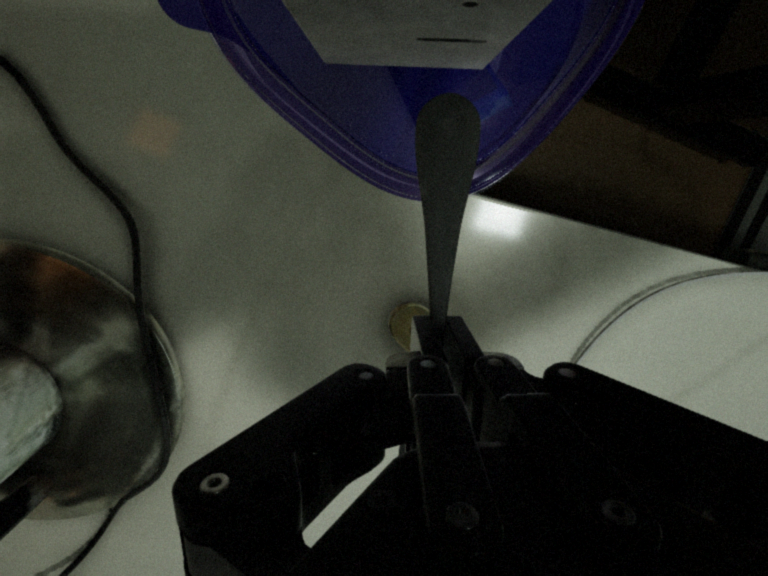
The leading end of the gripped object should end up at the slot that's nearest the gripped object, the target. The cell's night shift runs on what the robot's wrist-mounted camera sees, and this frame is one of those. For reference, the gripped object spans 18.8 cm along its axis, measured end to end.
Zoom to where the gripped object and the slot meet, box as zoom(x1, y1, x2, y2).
zoom(280, 10, 610, 340)
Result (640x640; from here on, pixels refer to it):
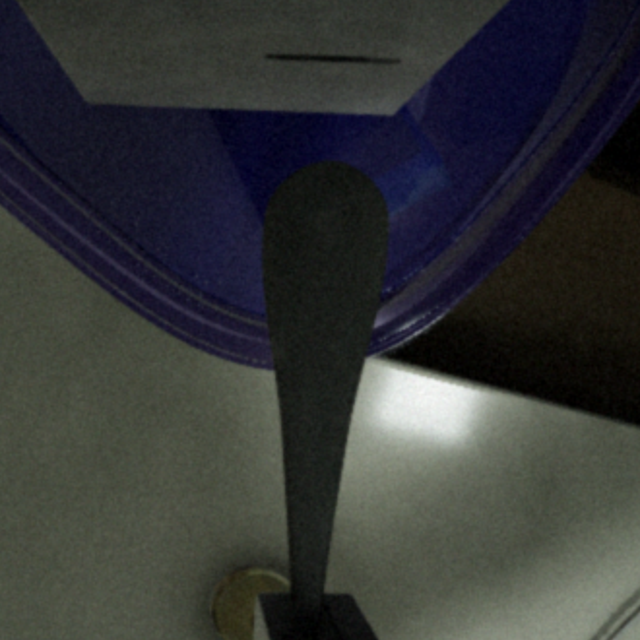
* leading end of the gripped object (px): (329, 160)
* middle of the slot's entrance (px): (333, 58)
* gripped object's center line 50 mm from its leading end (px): (314, 449)
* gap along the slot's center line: 16.9 mm
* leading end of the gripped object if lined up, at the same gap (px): (325, 165)
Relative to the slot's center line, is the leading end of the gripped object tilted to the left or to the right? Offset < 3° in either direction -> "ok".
ok
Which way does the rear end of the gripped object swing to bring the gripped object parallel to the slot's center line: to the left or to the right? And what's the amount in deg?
left, 1°
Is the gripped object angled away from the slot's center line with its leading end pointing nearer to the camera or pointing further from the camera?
further
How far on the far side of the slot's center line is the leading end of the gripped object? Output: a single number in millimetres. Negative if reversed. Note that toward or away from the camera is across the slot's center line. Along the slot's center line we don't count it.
-5.4
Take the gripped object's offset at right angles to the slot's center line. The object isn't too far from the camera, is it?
No, it isn't.
